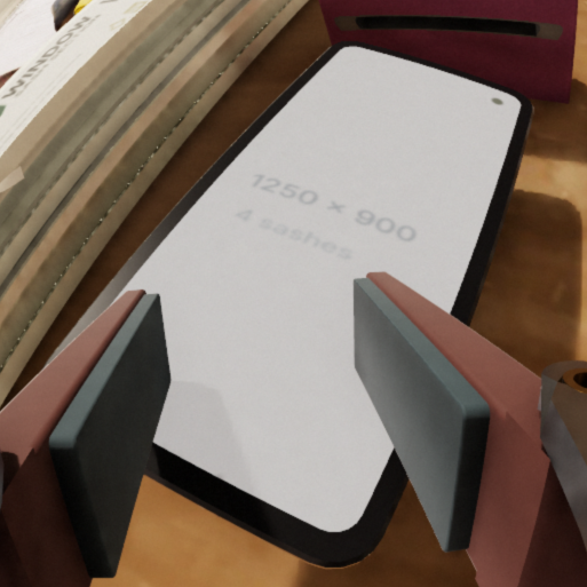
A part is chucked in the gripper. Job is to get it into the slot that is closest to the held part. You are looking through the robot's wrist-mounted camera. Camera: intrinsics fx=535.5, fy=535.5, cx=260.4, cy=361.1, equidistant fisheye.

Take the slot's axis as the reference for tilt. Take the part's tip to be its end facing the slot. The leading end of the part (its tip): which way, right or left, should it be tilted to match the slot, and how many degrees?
Left, 9°
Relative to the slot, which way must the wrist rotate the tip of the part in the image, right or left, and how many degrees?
Left, 9 degrees
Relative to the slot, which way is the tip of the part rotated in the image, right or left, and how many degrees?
Right, 9 degrees
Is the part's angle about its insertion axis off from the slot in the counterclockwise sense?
No.
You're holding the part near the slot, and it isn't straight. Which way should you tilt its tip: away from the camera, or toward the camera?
toward
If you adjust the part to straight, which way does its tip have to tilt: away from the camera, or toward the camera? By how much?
Toward the camera, 9 degrees
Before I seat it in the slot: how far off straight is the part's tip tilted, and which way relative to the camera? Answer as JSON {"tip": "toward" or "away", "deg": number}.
{"tip": "away", "deg": 9}
